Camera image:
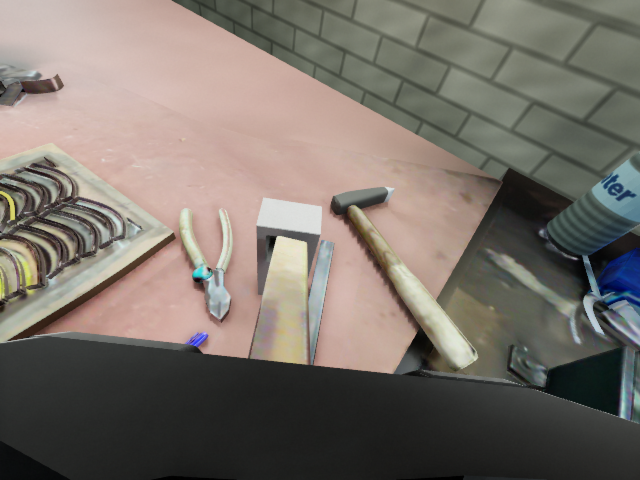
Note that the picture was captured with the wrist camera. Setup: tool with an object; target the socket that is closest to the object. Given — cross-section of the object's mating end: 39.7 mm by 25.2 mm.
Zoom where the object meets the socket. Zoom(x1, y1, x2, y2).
zoom(200, 180, 500, 480)
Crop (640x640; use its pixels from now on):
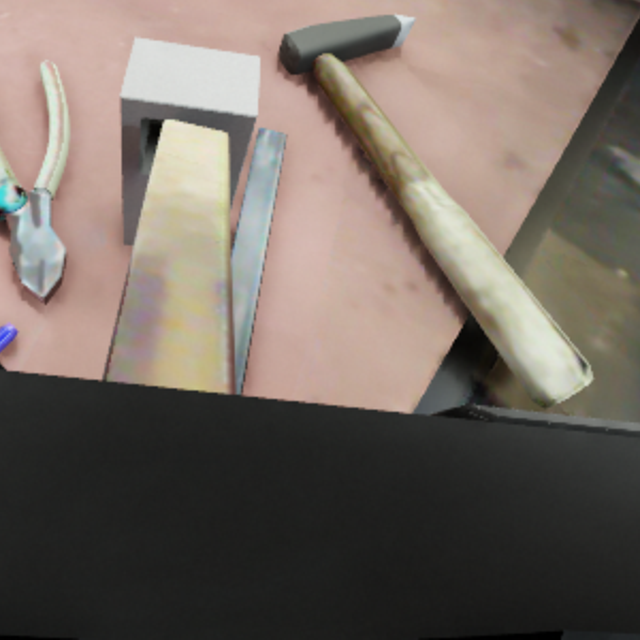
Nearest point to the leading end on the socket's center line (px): [165, 189]
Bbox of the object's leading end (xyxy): [144, 116, 229, 217]
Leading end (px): [185, 169]
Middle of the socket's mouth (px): [171, 151]
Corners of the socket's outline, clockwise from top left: [140, 117], [207, 126], [198, 181], [139, 173]
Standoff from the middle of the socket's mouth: 19.4 mm
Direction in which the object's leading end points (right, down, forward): [-0.06, -0.40, 0.92]
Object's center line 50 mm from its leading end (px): [177, 244]
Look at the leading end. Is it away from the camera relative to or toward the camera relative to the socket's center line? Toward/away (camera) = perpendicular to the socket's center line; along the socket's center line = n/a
Toward
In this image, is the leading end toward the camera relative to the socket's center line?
Yes
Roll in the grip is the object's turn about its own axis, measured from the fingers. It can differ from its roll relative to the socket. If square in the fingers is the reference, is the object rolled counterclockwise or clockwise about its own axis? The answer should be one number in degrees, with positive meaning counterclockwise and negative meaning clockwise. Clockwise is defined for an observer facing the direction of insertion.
-3
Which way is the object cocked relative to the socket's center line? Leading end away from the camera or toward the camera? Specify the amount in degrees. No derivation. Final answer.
Away, 29°
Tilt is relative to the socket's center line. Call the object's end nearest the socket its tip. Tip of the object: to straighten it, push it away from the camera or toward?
Toward
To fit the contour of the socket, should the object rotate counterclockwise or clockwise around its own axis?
Counterclockwise
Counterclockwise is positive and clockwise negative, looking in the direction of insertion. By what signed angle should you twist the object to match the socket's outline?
+6°
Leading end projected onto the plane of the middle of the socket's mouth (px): [191, 130]
